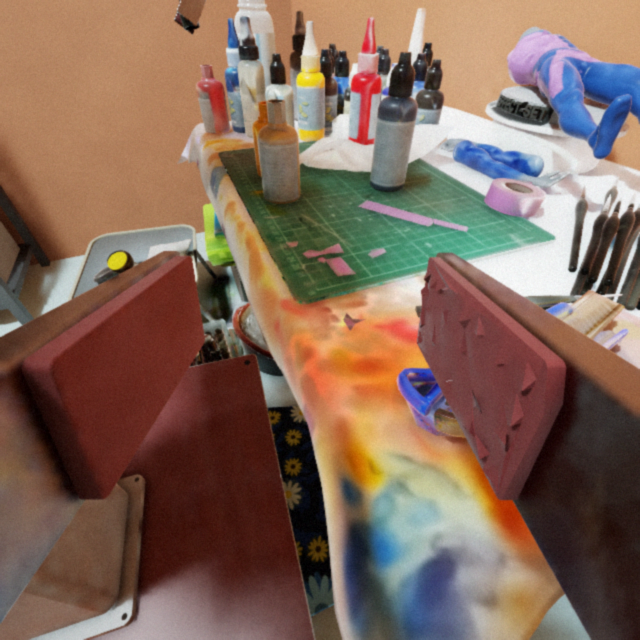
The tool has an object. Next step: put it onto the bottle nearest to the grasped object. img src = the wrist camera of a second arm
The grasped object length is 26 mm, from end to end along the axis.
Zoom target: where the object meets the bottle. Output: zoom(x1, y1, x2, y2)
zoom(140, 0, 240, 100)
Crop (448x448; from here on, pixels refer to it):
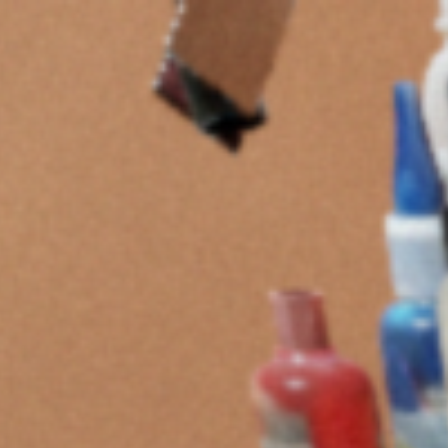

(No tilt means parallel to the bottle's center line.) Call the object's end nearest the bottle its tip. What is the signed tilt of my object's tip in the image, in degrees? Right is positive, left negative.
8°

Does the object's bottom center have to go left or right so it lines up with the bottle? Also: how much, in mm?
Right, 8.0 mm

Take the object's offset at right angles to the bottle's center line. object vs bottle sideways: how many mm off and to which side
8.0 mm, left

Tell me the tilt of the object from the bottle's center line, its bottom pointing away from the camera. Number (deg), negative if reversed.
-17

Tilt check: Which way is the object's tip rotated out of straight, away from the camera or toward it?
The tip is rotated 17° toward the camera.

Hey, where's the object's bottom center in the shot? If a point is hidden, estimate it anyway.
(233, 124)

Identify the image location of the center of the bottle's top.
(295, 294)

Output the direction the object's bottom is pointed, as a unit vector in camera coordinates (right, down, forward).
[0.20, 0.85, 0.49]

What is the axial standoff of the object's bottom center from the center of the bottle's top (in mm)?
36.1 mm

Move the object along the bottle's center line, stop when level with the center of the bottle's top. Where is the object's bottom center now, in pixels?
(265, 293)
